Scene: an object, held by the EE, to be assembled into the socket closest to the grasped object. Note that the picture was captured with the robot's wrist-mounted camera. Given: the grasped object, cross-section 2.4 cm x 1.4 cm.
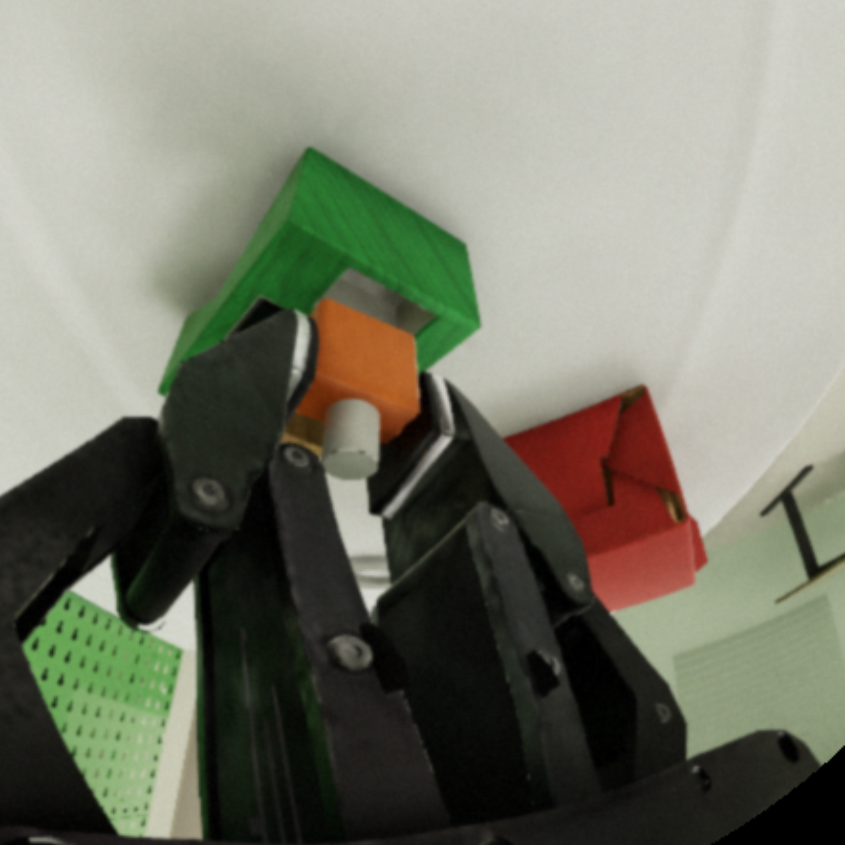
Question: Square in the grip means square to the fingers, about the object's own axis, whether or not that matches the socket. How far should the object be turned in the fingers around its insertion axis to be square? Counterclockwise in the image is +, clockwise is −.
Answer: -3°
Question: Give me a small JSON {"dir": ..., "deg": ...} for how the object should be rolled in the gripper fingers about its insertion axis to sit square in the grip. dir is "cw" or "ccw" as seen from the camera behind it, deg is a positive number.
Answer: {"dir": "cw", "deg": 3}
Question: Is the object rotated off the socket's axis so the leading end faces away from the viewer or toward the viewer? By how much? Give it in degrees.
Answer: Away, 6 degrees
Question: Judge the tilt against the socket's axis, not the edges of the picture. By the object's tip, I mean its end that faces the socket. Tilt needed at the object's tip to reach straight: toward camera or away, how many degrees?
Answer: Toward, 6°
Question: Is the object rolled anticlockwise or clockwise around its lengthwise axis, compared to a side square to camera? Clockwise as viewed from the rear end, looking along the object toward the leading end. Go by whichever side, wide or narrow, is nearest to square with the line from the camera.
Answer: Clockwise
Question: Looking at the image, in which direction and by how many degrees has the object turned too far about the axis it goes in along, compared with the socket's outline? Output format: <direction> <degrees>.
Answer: counterclockwise 7
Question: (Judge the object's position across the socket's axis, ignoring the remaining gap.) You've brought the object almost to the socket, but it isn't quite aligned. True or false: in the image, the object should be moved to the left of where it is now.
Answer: False
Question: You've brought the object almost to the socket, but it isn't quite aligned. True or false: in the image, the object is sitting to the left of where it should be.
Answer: True
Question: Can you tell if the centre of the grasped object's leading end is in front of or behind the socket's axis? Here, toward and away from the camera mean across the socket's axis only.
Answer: In front
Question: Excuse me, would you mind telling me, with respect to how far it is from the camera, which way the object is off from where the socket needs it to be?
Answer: Too near the camera
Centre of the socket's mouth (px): (374, 313)
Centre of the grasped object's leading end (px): (357, 333)
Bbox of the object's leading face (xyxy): [299, 292, 416, 368]
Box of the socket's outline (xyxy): [310, 267, 438, 352]
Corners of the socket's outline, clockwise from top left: (349, 267), (438, 317), (396, 352), (310, 308)
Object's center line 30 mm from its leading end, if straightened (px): (348, 449)
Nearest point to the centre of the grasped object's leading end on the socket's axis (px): (373, 345)
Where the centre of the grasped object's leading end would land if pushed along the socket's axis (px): (359, 301)
